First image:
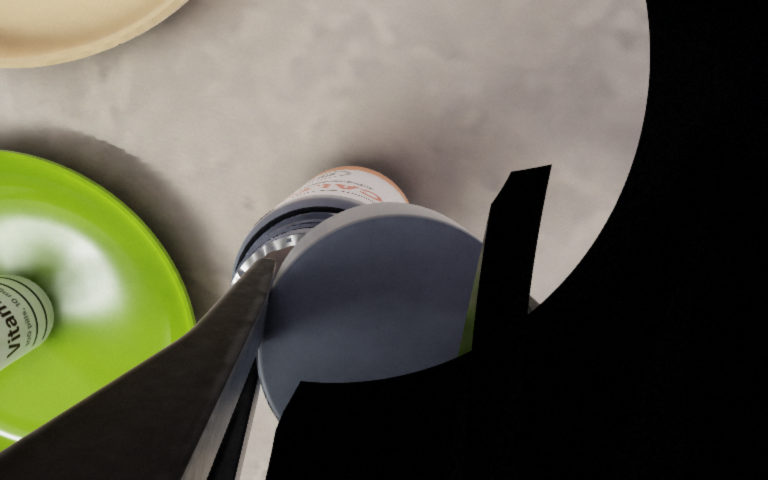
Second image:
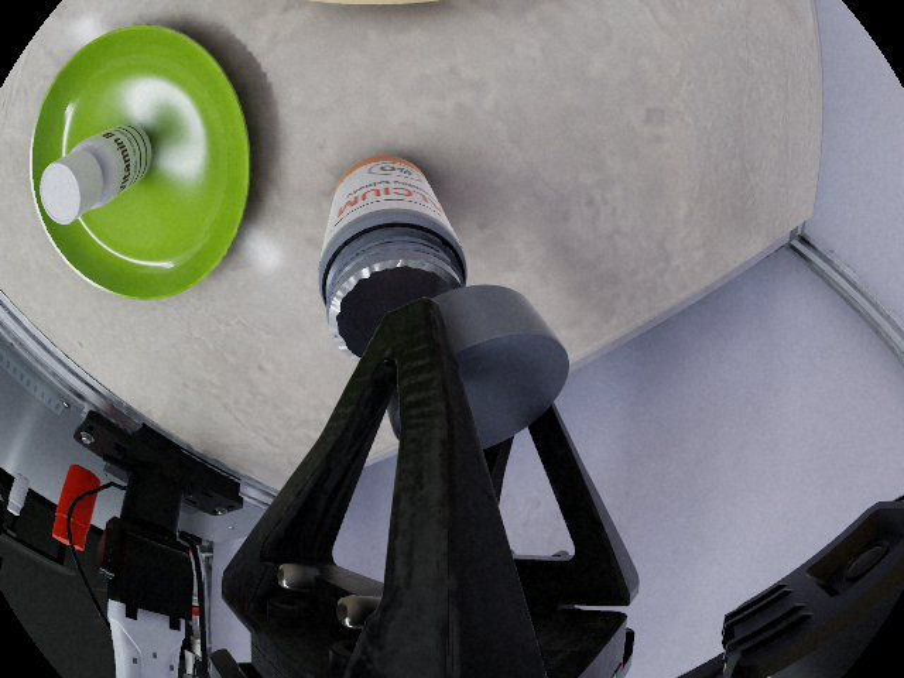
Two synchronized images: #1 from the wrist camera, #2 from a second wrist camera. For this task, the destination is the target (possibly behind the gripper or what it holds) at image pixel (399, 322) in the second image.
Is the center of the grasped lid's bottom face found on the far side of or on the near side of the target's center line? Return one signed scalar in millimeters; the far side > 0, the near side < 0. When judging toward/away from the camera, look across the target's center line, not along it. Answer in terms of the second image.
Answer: +9.5
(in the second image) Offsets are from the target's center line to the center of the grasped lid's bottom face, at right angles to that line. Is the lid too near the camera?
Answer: No
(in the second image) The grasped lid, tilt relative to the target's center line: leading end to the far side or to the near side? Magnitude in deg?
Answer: 3 degrees to the near side
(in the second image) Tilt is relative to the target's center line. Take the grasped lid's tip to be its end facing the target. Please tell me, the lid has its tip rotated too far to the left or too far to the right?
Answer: Too far to the left.
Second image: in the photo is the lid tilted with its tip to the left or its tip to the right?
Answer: left
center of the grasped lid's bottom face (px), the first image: (387, 320)
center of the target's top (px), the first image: (313, 320)
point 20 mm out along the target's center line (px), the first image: (297, 359)
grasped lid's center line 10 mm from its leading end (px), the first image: (392, 337)
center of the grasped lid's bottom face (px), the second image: (462, 357)
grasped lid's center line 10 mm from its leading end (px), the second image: (475, 383)
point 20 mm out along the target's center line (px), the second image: (408, 373)
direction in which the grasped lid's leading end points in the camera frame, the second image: [-0.33, -0.66, 0.68]
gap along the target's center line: 10.4 mm
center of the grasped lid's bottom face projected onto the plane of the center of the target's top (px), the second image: (454, 333)
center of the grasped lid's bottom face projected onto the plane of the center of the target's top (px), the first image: (389, 303)
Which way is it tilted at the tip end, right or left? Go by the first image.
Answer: left
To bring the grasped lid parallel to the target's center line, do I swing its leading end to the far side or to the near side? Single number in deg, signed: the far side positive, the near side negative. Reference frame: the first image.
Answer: -5
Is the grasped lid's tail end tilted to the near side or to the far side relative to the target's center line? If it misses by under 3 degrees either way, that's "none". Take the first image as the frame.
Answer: near side
